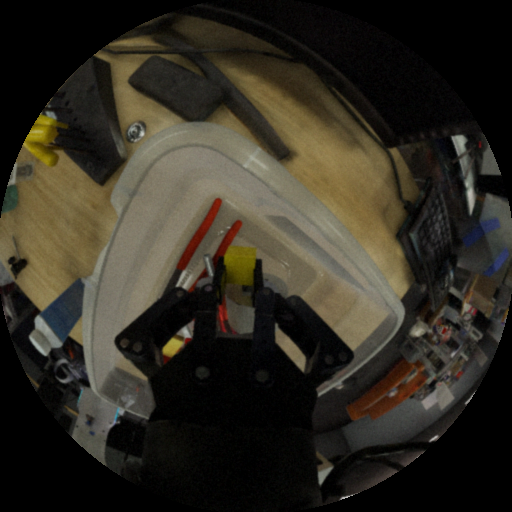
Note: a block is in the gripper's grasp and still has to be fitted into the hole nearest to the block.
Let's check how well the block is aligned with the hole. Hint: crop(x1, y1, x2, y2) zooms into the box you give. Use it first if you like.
crop(170, 210, 290, 330)
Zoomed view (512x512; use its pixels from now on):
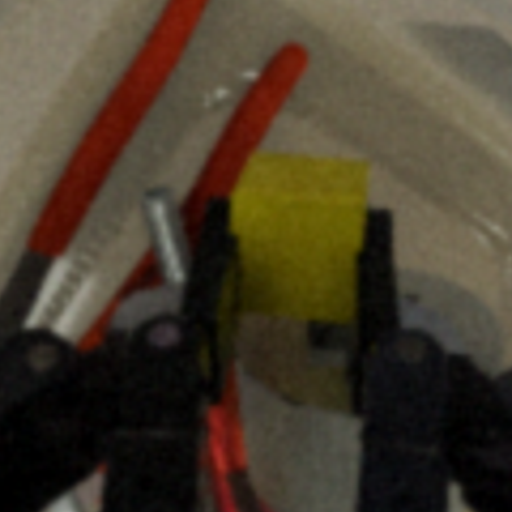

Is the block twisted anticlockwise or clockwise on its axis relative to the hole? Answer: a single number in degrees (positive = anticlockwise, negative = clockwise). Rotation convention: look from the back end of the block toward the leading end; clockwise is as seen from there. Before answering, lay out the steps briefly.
Across its leading end, its midline runs from (240, 281) to (357, 293)
Matched to the hole, that would run from (239, 284) to (357, 290)
So it's rolled about 7° clockwise
So: -7

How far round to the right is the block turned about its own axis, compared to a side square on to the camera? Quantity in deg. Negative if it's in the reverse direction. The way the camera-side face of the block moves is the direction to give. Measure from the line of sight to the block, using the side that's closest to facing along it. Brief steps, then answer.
Across its leading end, its midline runs from (240, 281) to (357, 293)
Square to the camera, that would run from (239, 284) to (357, 291)
So it's rolled about 5° to the left
So: -5

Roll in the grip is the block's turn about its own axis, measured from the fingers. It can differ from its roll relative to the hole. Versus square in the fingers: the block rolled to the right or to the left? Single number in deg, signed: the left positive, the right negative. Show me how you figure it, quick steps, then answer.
Across its leading end, its midline runs from (240, 281) to (357, 293)
Square in the fingers, that would run from (239, 283) to (357, 291)
So it's rolled about 4° to the left
So: +4

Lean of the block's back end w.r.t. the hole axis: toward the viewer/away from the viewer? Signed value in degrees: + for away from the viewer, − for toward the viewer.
+1

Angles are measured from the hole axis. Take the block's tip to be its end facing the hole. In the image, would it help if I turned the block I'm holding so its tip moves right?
Yes

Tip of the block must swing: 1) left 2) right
2
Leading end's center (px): (298, 287)
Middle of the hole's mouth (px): (368, 328)
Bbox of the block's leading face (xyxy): [228, 255, 360, 325]
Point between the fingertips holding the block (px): (296, 245)
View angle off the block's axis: 61 deg
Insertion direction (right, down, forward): [0.00, 0.92, 0.39]
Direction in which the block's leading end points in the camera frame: [-0.09, 0.93, 0.37]
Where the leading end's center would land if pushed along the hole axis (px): (300, 329)
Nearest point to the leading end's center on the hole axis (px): (368, 286)
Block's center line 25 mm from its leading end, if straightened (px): (293, 176)
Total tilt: 5 deg
